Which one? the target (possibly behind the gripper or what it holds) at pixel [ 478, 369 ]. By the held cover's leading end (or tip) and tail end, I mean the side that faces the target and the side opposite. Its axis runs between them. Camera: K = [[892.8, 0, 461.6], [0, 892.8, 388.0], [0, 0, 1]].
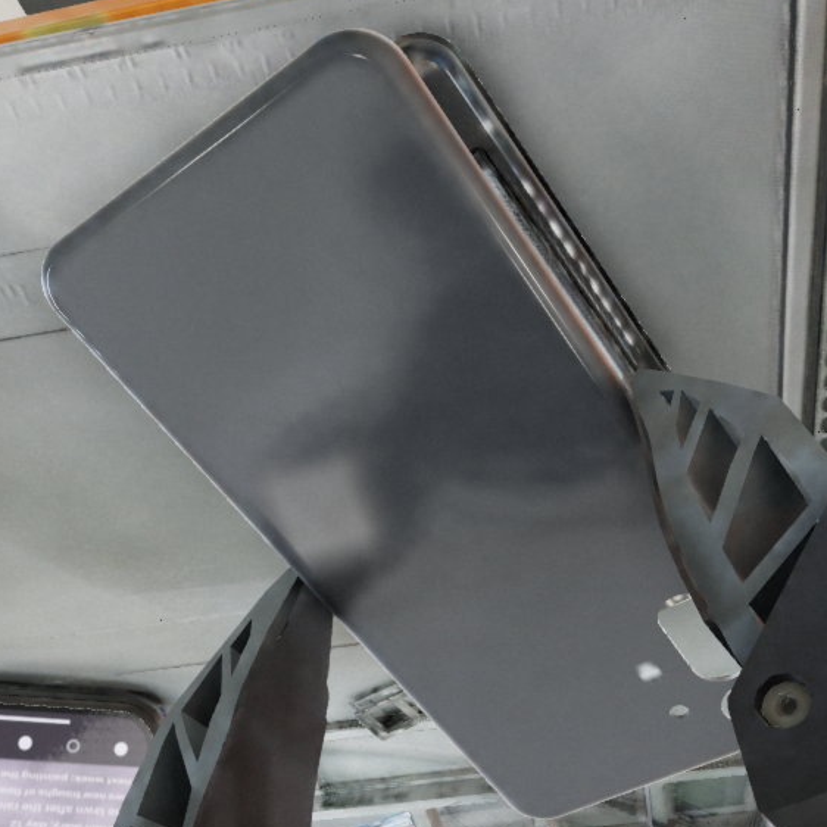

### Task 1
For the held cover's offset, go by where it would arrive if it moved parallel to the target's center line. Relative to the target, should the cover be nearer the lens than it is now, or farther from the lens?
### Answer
Nearer
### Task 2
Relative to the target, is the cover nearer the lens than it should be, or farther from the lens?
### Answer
Farther
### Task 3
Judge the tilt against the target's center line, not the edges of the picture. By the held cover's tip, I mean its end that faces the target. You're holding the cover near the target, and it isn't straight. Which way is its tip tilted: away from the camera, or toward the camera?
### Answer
away
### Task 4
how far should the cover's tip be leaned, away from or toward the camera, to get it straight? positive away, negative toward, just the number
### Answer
-7°
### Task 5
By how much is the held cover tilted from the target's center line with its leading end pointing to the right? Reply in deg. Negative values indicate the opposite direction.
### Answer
+5
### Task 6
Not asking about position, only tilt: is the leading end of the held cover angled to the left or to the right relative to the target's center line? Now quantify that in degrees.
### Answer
Right, 5°
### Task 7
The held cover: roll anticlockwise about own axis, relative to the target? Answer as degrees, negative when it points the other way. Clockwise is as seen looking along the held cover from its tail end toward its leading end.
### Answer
0
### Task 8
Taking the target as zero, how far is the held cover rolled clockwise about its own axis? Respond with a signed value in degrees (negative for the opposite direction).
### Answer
0
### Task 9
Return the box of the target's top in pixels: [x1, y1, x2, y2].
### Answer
[265, 159, 671, 527]
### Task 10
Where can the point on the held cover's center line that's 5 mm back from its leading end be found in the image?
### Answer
[467, 514]
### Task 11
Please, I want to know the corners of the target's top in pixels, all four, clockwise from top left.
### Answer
[265, 302], [484, 159], [671, 429], [474, 527]
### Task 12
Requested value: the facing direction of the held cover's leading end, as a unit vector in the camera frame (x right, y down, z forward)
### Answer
[0.08, -0.47, 0.88]
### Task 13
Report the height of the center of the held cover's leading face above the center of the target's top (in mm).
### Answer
34.3 mm
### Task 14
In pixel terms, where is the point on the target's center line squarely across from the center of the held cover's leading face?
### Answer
[483, 469]
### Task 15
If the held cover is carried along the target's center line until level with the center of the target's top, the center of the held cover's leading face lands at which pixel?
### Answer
[467, 396]
